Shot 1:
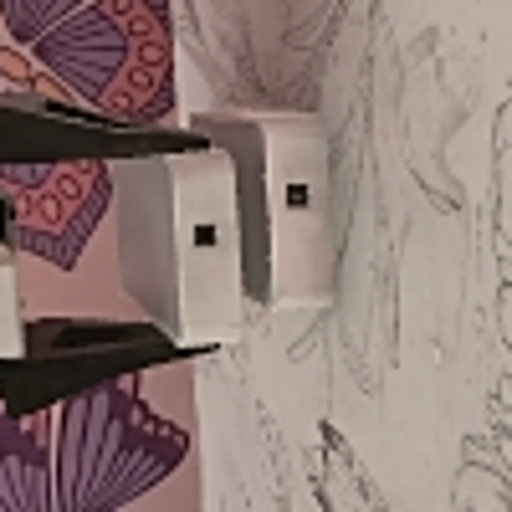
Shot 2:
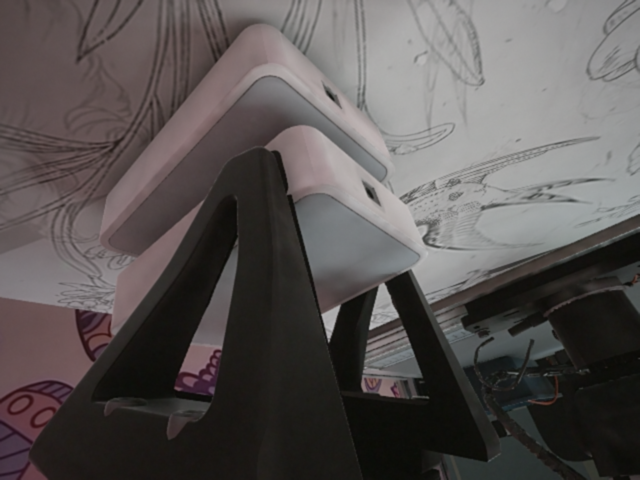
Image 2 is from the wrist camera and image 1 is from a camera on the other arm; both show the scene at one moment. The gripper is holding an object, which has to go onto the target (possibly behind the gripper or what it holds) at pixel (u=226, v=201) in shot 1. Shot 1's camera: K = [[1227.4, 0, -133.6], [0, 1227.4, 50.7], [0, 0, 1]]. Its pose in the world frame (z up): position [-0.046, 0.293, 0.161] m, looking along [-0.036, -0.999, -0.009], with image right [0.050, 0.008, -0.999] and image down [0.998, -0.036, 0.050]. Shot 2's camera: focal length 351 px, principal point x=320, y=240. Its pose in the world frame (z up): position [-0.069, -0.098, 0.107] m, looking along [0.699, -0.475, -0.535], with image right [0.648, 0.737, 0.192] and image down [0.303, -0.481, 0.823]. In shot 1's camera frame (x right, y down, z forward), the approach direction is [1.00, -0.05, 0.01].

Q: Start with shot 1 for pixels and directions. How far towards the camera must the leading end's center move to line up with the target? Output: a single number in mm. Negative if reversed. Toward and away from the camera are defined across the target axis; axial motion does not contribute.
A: 5.0
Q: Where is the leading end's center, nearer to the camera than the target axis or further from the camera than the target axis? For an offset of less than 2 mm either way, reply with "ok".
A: Further
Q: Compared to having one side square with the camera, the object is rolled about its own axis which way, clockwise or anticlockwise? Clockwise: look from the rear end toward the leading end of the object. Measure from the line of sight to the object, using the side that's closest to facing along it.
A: Clockwise
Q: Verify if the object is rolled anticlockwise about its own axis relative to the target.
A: No
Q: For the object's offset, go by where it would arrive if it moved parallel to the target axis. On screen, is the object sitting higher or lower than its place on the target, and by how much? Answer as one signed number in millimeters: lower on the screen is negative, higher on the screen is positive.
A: -9.6 mm
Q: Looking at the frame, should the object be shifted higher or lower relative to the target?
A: Higher
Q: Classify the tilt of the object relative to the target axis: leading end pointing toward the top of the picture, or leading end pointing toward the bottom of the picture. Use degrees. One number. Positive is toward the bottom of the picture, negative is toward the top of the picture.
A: -1
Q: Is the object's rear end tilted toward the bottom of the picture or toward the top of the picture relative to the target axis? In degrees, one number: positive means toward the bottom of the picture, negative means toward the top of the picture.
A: 1
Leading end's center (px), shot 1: x=200, y=228
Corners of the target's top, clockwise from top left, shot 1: x=185, y=111, x=264, y=114, x=276, y=314, x=195, y=272
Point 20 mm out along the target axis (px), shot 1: x=173, y=204
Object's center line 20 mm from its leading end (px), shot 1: x=148, y=232
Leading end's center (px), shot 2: x=263, y=243
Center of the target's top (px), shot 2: x=246, y=209
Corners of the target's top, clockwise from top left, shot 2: x=268, y=48, x=404, y=172, x=236, y=285, x=89, y=246
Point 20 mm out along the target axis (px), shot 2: x=251, y=255
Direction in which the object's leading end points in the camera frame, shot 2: [-0.21, -0.82, 0.53]
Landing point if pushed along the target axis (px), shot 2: x=260, y=224
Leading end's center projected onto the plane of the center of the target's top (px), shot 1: x=224, y=227
